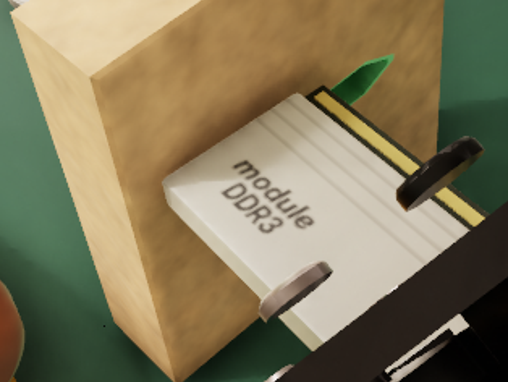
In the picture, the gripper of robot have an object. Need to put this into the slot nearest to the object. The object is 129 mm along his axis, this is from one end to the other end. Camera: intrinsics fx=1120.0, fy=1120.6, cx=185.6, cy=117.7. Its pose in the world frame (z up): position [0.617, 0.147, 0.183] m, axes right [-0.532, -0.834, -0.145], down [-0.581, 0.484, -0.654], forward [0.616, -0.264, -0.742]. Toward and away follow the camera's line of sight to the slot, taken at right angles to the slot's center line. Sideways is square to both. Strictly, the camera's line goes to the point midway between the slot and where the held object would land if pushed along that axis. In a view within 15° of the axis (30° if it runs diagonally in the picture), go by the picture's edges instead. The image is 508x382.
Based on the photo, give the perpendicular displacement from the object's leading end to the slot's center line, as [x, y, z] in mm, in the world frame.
[2.5, -17.6, -11.2]
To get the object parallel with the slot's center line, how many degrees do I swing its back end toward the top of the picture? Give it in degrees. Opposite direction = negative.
3
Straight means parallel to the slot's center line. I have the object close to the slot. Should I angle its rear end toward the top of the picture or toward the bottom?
Top
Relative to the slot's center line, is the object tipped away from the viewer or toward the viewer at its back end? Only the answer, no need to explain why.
toward
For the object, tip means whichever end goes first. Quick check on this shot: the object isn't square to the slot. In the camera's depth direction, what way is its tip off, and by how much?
Away from the camera, 4°
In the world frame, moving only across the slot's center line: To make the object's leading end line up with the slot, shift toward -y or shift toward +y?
-y
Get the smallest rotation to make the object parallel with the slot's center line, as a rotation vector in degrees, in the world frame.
[0, -2, 5]
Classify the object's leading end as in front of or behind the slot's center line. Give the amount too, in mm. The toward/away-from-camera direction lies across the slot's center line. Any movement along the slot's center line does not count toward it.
18 mm in front
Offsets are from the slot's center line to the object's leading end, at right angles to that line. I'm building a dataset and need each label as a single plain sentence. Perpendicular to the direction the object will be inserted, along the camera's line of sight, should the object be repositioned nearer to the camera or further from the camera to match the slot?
It should be repositioned further from the camera.
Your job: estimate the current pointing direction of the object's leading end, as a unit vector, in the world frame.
[1.00, 0.06, -0.03]
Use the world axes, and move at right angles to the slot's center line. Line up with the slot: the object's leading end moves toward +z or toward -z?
-z
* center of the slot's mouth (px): (321, 112)
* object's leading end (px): (244, 137)
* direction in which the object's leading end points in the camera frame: [-0.58, -0.53, 0.62]
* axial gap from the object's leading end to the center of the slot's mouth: 2 mm
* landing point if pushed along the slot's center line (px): (234, 129)
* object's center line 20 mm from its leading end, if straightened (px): (341, 211)
